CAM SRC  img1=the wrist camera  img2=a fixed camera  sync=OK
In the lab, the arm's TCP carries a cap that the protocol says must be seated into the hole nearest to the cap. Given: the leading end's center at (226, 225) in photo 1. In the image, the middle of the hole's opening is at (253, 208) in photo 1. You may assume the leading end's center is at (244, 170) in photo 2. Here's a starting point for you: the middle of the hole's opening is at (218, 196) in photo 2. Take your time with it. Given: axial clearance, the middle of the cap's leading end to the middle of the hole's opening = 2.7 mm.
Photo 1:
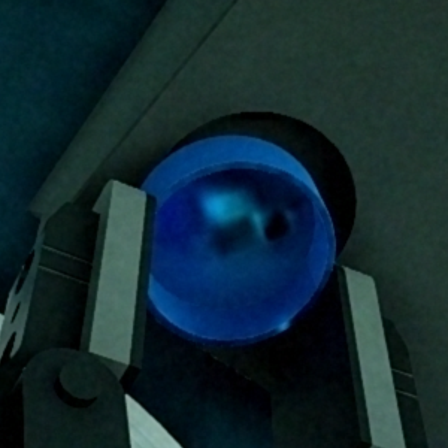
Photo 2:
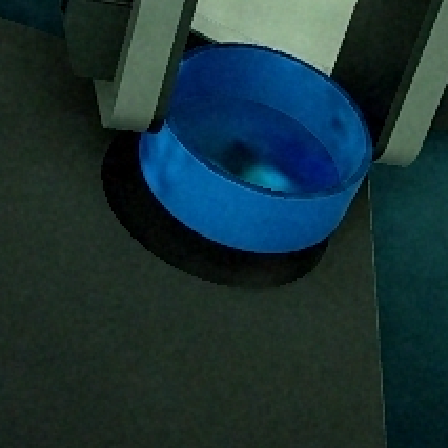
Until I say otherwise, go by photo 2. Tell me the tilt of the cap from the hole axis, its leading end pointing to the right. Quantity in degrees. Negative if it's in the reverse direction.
2
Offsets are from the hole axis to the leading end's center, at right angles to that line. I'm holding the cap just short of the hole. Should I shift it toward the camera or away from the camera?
I should shift it toward the camera.
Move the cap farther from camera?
No
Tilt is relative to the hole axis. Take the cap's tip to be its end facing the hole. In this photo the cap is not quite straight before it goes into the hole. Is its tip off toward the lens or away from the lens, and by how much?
Away from the lens, 5°
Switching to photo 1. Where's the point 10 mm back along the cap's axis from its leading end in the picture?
(235, 254)
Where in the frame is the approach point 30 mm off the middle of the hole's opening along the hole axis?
(268, 307)
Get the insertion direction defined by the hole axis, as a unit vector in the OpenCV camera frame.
[-0.12, -0.32, 0.94]
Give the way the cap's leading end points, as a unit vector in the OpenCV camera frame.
[-0.20, -0.29, 0.94]
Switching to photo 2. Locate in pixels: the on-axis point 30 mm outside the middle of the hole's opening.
(301, 24)
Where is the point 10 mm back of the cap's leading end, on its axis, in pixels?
(267, 119)
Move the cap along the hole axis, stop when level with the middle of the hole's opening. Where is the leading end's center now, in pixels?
(237, 184)
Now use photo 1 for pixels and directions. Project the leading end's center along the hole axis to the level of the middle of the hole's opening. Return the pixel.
(225, 217)
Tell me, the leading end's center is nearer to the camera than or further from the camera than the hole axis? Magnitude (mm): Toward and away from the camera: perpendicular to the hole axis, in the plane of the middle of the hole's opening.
further, 1 mm
